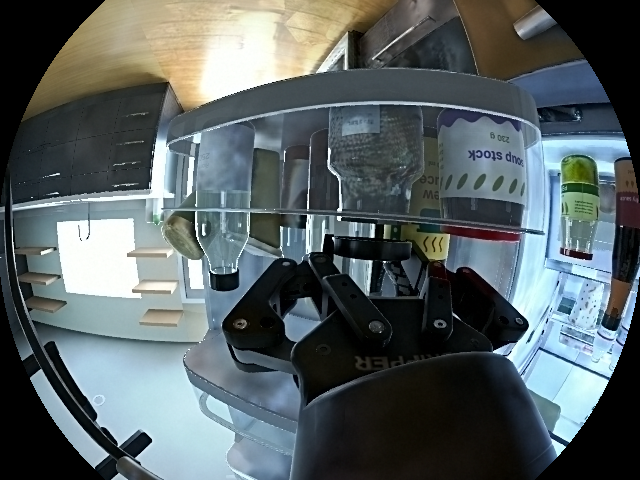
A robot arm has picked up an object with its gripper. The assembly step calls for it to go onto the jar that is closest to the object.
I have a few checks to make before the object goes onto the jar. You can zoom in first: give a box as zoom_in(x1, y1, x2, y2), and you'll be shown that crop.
zoom_in(310, 170, 460, 320)
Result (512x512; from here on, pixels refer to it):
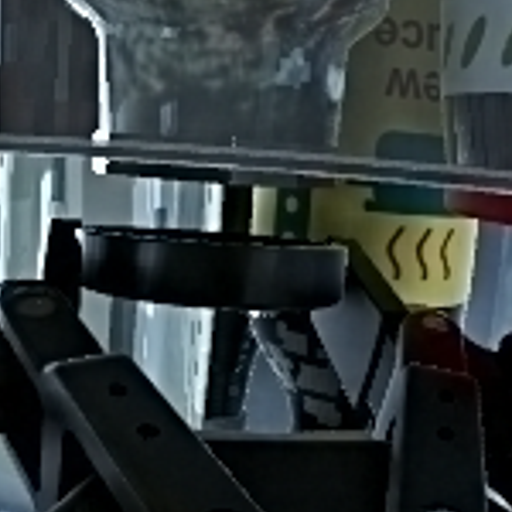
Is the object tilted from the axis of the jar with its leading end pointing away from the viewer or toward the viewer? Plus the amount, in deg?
Away, 4.5°
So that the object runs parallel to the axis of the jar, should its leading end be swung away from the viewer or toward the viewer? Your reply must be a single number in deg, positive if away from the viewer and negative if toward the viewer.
-4.5
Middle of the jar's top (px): (215,178)
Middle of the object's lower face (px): (210,235)
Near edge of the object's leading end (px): (210,242)
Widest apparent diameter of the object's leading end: 275 px
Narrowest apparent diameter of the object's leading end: 13 px
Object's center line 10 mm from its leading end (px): (207,282)
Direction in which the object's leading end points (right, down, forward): [0.06, -1.00, -0.06]
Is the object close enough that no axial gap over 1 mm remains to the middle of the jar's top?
No
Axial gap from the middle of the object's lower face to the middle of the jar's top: 12 mm
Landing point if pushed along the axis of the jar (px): (215,178)
